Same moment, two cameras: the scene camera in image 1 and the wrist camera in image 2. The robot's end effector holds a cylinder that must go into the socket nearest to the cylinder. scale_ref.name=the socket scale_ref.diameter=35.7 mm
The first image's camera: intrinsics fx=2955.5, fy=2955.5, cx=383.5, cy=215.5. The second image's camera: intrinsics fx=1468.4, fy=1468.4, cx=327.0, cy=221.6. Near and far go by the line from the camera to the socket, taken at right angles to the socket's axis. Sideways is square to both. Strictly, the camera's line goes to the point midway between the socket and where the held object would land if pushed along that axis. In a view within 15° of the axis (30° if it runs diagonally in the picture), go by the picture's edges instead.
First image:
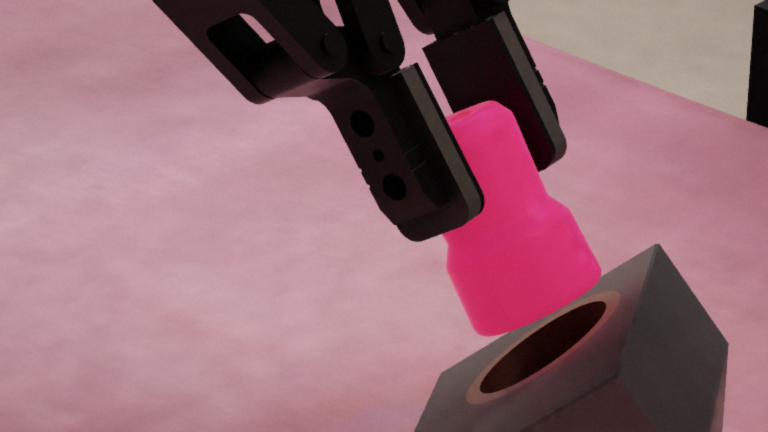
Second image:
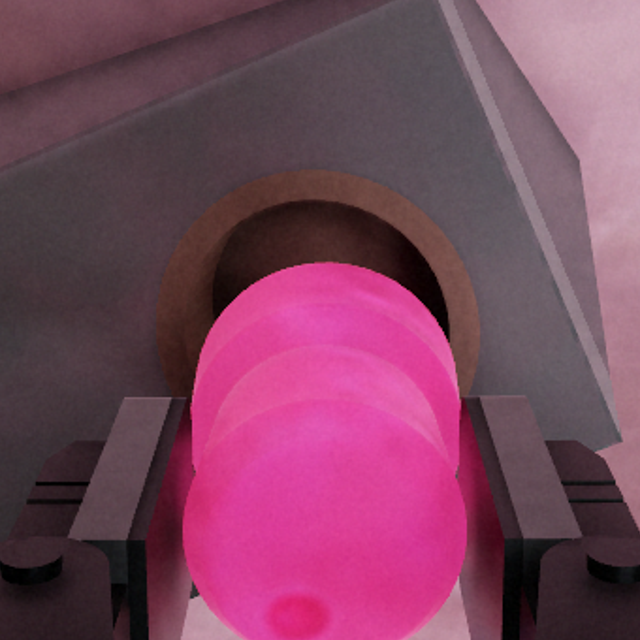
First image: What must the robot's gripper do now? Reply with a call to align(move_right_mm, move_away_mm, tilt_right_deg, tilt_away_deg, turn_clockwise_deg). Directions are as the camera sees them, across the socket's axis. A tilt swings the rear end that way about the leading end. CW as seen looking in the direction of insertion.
align(-5.1, 1.0, -9, -3, 0)
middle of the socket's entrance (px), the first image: (542, 346)
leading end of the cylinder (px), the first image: (541, 307)
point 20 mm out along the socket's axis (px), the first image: (494, 278)
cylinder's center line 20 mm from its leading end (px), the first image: (503, 231)
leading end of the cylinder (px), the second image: (326, 382)
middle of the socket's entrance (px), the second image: (315, 332)
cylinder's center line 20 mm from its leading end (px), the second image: (325, 442)
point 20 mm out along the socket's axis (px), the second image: (291, 371)
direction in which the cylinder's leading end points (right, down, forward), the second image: [0.00, -0.24, 0.97]
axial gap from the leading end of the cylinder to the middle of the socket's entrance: 8 mm
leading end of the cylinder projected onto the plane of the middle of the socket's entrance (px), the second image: (334, 365)
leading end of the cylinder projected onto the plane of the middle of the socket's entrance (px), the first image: (561, 335)
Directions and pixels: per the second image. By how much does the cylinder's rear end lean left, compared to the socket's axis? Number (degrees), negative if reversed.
-9
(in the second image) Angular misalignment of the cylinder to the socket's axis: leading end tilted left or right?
left
